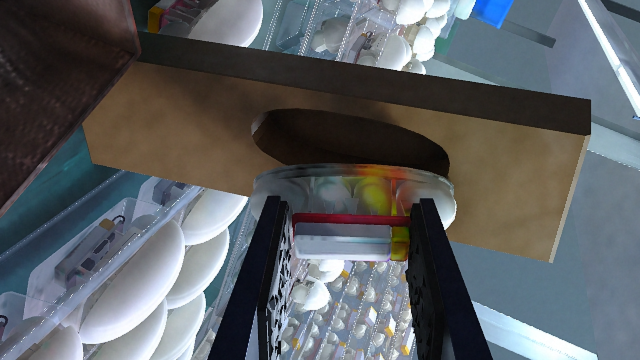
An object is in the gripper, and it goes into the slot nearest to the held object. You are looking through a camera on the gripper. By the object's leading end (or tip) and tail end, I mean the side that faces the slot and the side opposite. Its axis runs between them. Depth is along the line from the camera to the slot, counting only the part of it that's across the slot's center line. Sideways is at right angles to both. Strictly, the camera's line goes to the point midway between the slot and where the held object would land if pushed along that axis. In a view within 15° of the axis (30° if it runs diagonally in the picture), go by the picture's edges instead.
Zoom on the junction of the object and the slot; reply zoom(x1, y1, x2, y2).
zoom(190, 0, 540, 350)
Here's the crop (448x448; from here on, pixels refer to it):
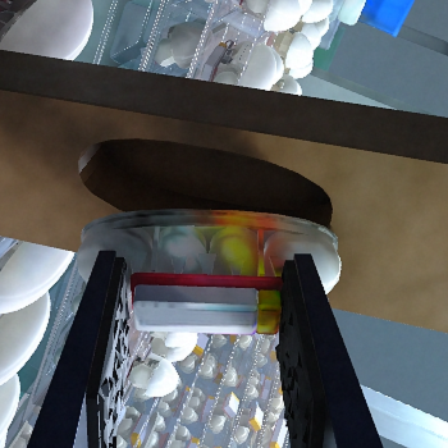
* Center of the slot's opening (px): (200, 190)
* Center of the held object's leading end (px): (208, 241)
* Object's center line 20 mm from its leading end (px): (206, 309)
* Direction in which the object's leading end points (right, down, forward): [0.06, -0.72, 0.69]
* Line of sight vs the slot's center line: 37 degrees
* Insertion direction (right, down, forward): [0.32, -0.57, 0.76]
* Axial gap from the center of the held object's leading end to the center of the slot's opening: 8.3 mm
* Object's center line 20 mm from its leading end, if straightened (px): (182, 295)
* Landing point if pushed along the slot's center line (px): (218, 222)
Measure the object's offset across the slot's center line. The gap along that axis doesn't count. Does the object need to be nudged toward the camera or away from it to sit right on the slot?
Toward it
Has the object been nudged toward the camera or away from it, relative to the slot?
Away from it
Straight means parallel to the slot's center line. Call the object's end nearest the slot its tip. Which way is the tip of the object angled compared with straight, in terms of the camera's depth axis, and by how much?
Toward the camera, 4°
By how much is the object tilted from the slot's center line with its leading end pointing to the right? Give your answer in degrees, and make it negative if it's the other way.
-17
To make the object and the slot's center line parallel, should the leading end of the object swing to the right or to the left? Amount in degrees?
Right, 17 degrees
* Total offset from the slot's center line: 9.4 mm
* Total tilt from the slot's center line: 18 degrees
